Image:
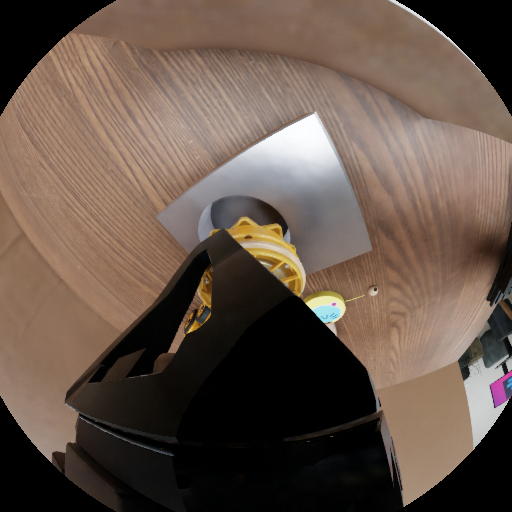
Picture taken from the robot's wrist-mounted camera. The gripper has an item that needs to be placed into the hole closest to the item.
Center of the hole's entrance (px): (242, 239)
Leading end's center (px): (248, 257)
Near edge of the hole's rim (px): (253, 196)
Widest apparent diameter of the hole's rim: 94 px
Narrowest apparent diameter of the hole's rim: 76 px
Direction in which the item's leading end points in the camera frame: [-0.06, -0.65, 0.75]
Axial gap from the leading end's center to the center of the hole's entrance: 8.7 mm
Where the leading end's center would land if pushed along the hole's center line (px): (250, 247)
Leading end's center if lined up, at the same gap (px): (239, 248)
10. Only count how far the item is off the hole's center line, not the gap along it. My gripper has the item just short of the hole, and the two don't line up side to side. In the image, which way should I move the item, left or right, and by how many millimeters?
Left, 6.0 mm
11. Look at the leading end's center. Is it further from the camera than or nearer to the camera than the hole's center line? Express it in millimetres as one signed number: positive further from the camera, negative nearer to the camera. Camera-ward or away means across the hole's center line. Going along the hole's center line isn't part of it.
4.2
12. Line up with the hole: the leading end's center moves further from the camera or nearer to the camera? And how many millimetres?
Nearer, 4.2 mm
